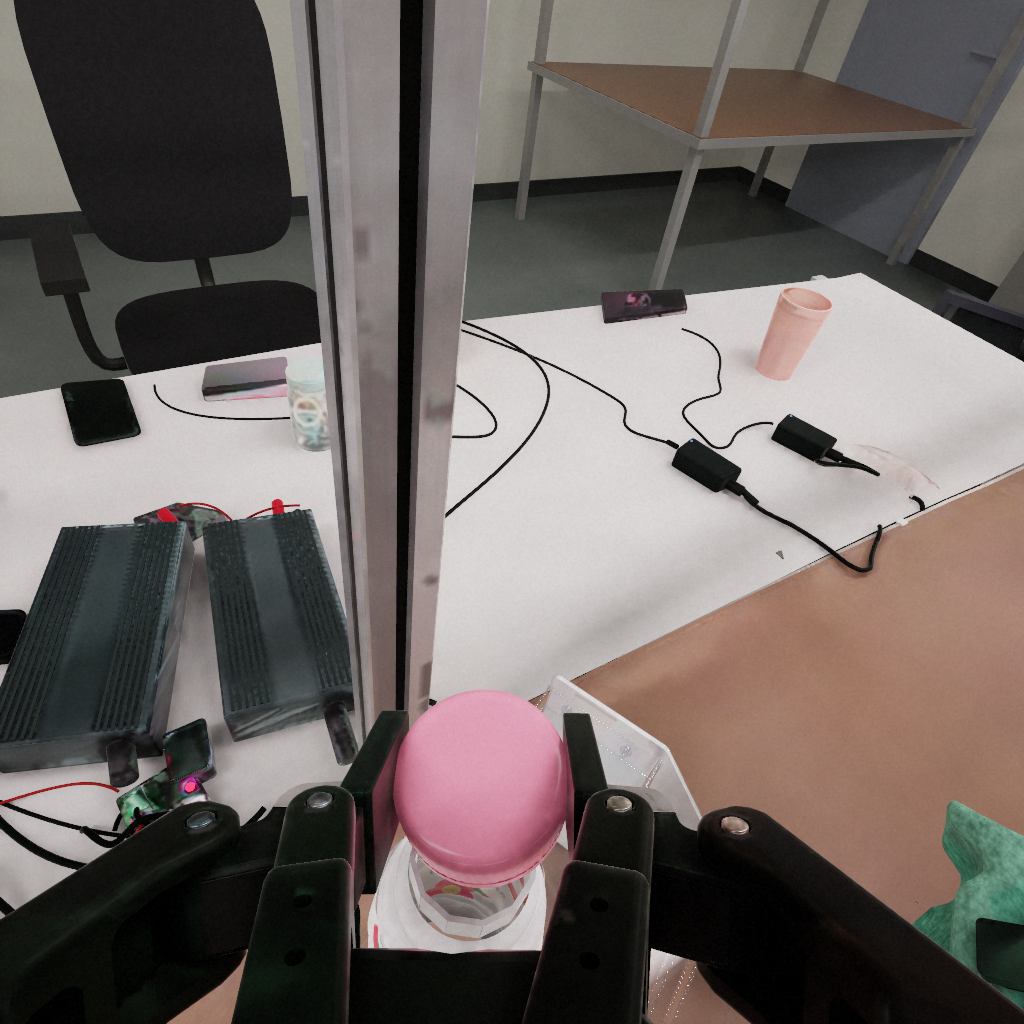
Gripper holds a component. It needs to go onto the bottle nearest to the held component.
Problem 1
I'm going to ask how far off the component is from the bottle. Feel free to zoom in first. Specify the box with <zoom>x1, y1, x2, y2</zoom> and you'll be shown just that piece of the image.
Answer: <zoom>300, 550, 690, 940</zoom>
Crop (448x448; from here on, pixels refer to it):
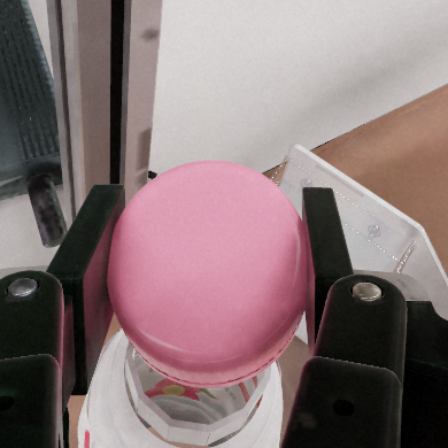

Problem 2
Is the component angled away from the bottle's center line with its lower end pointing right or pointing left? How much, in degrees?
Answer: 7 degrees right

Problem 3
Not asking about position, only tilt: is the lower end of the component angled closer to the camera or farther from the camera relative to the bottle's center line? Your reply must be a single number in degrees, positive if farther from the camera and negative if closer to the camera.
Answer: 7

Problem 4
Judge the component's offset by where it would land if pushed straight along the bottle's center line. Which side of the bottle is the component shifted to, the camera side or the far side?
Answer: The far side, 4.1 mm.

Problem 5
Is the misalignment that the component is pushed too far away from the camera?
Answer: Yes

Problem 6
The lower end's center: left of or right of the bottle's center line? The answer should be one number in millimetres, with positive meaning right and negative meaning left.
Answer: -1.3

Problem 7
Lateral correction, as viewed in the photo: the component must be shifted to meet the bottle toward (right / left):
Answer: Right
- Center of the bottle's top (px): (201,346)
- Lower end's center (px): (211,278)
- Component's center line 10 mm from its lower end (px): (209,263)
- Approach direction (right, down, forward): [-0.12, 0.70, 0.70]
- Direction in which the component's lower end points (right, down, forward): [0.01, 0.64, 0.77]
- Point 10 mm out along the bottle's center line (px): (204,331)

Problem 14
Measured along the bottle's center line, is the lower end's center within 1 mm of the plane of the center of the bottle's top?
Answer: No
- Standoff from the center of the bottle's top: 29.2 mm
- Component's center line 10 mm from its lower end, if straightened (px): (216,258)
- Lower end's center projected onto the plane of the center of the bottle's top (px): (200,326)
